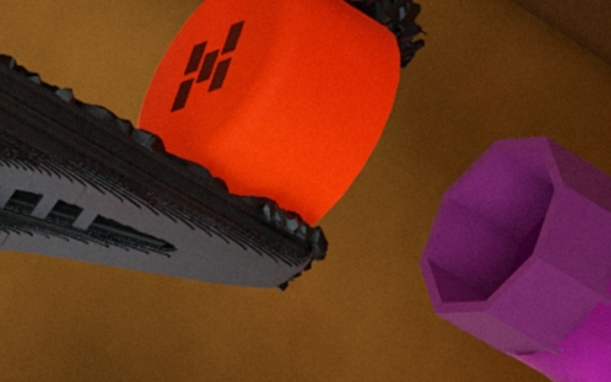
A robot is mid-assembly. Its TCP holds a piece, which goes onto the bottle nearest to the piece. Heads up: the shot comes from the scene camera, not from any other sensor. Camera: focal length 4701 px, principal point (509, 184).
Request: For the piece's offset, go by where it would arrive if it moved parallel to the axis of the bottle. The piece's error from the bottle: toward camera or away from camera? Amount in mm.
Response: Toward camera, 2.9 mm.

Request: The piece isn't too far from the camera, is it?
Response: No, it isn't.

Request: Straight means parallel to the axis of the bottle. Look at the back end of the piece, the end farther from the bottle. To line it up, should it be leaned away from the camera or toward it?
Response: Toward it

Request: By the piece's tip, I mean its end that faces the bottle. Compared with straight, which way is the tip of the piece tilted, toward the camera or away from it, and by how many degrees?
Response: Toward the camera, 5°

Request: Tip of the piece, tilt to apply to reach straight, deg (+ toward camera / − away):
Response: -5°

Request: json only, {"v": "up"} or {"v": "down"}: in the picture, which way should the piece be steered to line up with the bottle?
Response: {"v": "up"}

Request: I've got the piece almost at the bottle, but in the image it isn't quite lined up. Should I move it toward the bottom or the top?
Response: top

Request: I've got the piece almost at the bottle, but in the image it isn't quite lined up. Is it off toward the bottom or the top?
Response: bottom
